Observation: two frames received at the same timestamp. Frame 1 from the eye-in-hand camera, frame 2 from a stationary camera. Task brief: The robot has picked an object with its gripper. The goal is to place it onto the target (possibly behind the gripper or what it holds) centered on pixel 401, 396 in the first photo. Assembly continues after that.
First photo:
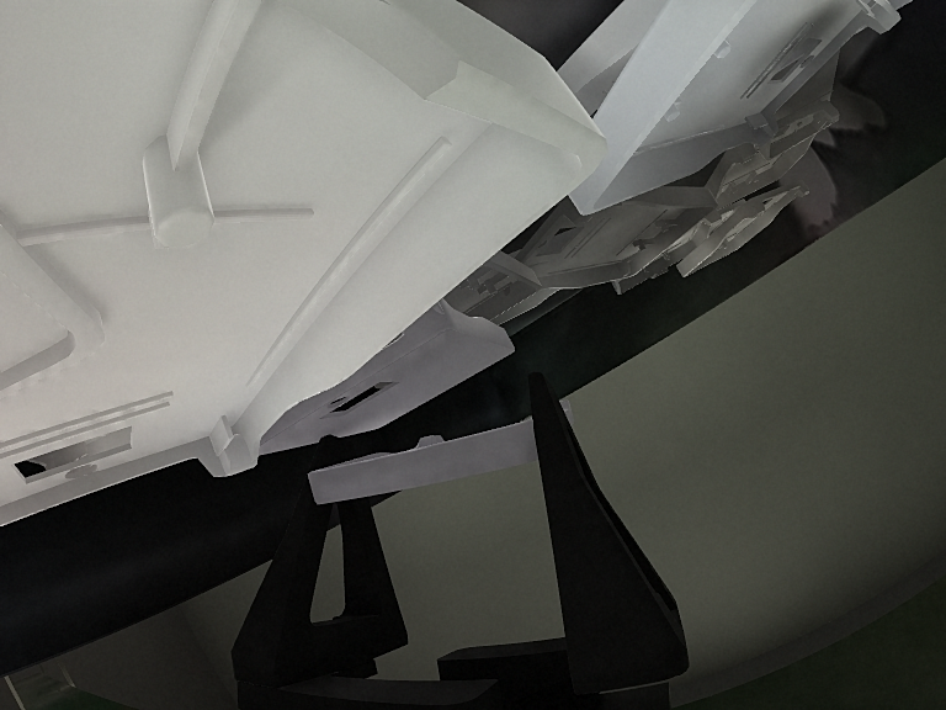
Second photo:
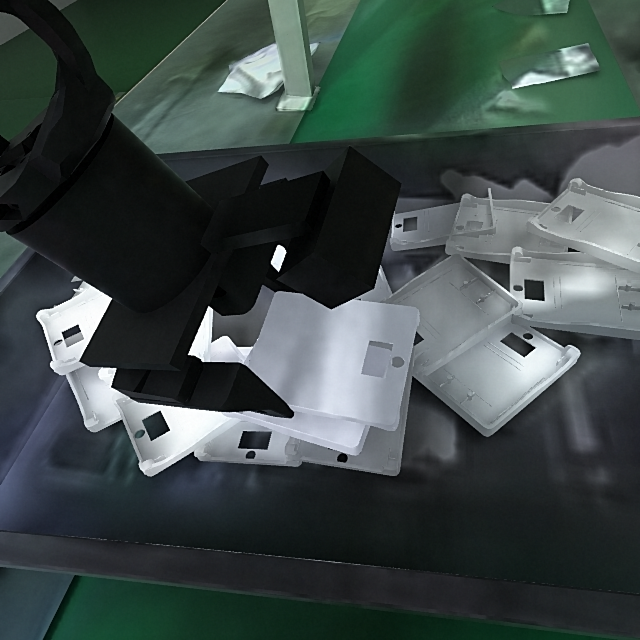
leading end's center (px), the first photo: (459, 431)
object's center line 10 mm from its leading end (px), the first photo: (466, 459)
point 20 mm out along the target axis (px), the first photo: (430, 453)
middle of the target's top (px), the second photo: (306, 378)
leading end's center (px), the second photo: (332, 358)
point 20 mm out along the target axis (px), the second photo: (300, 357)
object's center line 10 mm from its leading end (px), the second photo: (328, 350)
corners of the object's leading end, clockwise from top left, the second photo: (280, 298), (421, 315), (396, 433), (243, 400)
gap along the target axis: 1.74 cm
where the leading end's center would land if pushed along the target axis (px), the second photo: (336, 375)
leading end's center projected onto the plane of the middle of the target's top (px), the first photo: (435, 385)
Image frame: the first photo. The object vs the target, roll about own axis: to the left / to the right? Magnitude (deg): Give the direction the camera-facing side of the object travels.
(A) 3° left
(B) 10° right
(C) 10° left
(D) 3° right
A
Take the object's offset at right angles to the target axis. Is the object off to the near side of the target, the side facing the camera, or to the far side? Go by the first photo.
far
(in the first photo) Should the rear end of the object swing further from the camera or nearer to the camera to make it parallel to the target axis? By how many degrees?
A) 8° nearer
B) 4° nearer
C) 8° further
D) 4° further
B
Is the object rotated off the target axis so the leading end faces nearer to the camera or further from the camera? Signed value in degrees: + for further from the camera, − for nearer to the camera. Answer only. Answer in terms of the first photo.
-4
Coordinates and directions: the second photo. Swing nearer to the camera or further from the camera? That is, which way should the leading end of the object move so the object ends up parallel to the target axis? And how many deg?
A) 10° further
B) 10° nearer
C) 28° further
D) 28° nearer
B
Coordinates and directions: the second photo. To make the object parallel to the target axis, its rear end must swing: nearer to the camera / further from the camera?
further
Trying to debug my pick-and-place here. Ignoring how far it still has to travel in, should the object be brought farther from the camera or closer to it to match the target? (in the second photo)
Farther
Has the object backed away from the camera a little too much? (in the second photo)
No
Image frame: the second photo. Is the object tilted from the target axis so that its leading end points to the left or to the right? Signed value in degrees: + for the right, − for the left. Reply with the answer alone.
8
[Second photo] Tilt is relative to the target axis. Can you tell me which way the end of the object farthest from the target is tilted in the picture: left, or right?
Left
